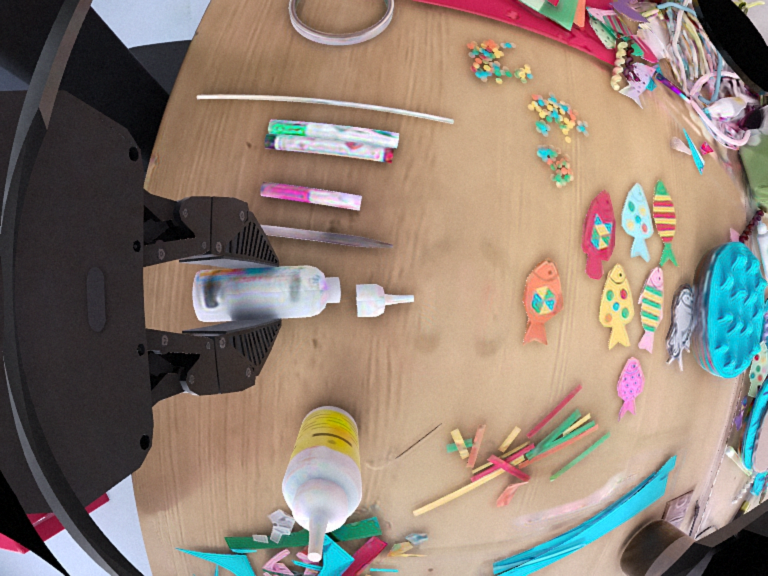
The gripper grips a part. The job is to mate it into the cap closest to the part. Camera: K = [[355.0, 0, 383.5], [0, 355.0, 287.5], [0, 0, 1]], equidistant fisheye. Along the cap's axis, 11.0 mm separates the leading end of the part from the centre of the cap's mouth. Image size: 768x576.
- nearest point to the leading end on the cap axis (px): [339, 301]
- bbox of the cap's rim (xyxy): [356, 287, 357, 314]
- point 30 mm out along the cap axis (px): [308, 302]
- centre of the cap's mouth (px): [356, 300]
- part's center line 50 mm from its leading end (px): [256, 293]
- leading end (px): [338, 289]

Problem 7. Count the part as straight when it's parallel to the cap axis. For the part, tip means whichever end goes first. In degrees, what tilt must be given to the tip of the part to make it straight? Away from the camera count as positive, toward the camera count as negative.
-10°
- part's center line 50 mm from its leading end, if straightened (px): [258, 292]
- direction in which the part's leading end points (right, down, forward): [0.96, -0.04, 0.27]
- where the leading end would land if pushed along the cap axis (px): [356, 289]

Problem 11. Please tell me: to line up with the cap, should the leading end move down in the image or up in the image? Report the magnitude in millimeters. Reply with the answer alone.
down, 7 mm
